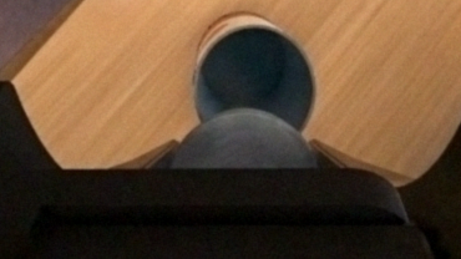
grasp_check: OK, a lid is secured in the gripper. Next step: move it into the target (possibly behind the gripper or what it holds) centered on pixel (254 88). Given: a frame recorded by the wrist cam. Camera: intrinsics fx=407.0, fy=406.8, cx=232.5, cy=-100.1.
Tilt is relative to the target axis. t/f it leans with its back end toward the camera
false
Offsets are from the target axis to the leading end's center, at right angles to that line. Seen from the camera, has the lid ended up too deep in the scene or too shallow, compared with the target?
Too deep
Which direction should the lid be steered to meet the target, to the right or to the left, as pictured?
It should be steered to the right.
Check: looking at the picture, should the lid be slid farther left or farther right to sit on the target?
Farther right
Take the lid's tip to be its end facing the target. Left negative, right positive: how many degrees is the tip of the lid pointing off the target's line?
8°
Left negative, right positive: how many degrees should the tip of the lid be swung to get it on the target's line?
-8°
